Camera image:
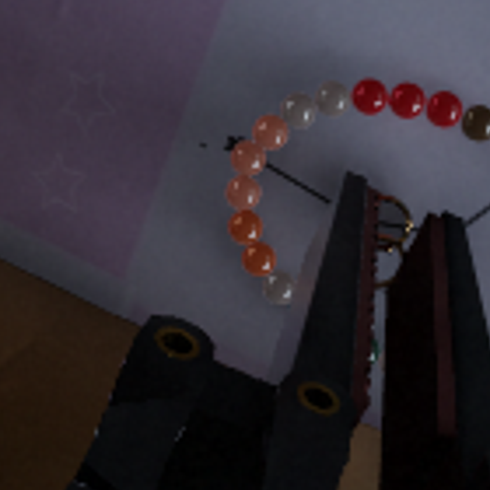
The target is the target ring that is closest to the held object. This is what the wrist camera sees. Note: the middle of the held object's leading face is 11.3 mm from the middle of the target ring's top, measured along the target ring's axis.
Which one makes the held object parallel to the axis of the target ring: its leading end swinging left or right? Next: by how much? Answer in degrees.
Unclear from this view: probably between 20 degrees left and 23 degrees right. A closer look or another angle would help.
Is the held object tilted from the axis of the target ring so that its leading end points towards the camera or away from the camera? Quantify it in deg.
Can't tell exactly from this view: probably between 14 degrees towards and 29 degrees away. A closer look or another angle would help.
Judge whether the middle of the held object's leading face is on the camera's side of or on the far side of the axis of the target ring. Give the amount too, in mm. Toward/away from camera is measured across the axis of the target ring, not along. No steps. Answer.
3.3 mm to the far side
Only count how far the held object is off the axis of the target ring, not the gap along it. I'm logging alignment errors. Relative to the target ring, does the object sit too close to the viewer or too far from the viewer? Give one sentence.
It sits too far from the viewer.
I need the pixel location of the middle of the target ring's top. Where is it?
[382, 226]
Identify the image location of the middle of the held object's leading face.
[374, 258]
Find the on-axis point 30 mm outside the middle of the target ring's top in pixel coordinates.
[362, 275]
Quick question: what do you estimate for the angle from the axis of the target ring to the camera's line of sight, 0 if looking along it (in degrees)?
19
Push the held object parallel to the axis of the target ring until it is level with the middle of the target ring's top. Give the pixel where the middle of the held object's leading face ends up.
[381, 241]
